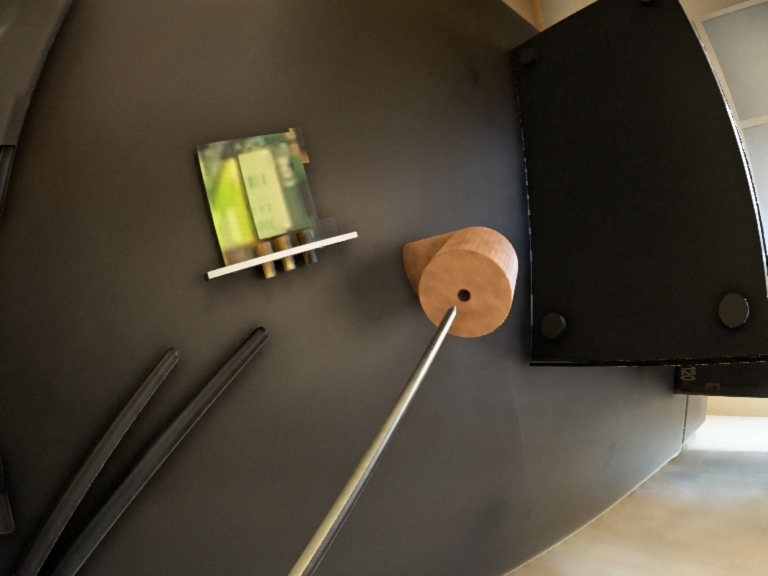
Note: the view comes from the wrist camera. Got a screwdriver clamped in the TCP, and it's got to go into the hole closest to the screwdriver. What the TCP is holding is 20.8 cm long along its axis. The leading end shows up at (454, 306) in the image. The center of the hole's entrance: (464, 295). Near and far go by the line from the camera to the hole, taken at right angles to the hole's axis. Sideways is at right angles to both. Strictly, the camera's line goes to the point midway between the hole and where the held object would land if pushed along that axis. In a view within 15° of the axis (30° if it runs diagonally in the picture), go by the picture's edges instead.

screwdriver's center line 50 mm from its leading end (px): (417, 376)
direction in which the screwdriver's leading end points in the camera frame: [0.38, -0.41, 0.83]
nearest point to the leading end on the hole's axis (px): (458, 307)
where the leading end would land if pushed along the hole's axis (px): (460, 294)

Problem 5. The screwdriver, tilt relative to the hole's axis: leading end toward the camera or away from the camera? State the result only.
toward

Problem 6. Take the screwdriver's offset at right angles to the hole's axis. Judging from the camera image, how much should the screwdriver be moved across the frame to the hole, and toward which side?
1.6 mm toward the right
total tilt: 3 degrees
